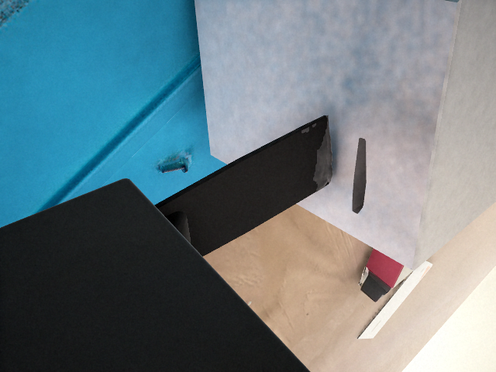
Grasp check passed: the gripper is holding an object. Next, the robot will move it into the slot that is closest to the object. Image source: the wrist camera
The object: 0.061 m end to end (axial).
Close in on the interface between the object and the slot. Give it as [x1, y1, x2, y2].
[150, 20, 420, 290]
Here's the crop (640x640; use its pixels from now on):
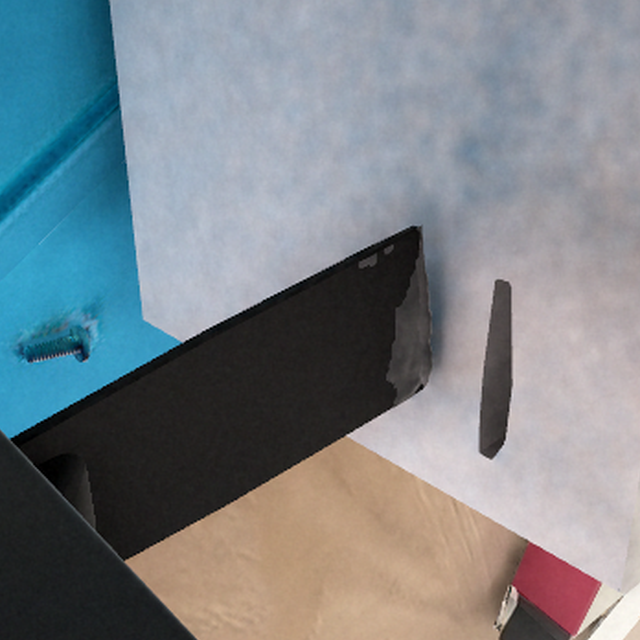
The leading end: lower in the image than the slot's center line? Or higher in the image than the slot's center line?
Higher
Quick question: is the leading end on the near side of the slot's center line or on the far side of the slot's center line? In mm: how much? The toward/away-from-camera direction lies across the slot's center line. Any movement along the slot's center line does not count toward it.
1.7 mm to the far side
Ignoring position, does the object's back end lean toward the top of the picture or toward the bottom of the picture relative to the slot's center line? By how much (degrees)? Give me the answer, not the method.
0°
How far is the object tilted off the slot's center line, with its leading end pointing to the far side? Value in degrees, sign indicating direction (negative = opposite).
-1
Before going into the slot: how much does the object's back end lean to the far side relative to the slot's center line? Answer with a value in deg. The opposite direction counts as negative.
1
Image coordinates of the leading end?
(431, 307)
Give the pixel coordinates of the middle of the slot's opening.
(497, 374)
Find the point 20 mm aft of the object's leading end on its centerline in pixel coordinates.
(230, 419)
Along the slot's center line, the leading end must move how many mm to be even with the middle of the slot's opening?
0.7 mm
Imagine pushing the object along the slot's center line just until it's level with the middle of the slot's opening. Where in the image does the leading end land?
(437, 304)
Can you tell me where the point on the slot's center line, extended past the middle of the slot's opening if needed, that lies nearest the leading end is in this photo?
(492, 378)
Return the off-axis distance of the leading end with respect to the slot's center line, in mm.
7.0
